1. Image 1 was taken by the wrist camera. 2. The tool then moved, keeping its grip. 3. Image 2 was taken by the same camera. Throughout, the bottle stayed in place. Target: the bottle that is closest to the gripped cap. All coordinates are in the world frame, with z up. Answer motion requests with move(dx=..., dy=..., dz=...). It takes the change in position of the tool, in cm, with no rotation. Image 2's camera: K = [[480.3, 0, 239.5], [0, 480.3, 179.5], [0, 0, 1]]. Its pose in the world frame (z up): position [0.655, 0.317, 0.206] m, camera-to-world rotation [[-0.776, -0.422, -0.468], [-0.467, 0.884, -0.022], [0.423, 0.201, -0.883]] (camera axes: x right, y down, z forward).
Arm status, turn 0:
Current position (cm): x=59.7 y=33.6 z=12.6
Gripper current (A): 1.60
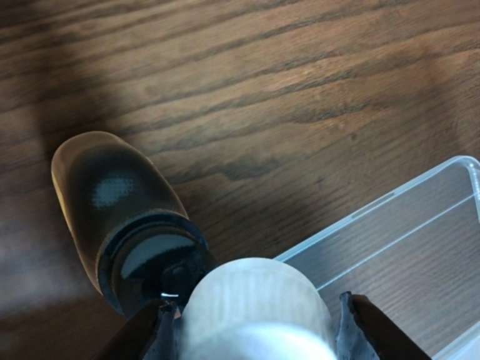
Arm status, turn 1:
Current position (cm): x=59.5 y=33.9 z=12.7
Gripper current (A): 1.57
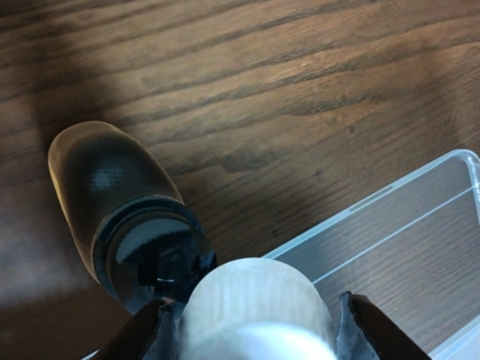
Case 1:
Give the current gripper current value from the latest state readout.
1.57 A

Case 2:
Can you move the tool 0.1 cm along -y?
move(dx=0.0, dy=-0.1, dz=0.0)
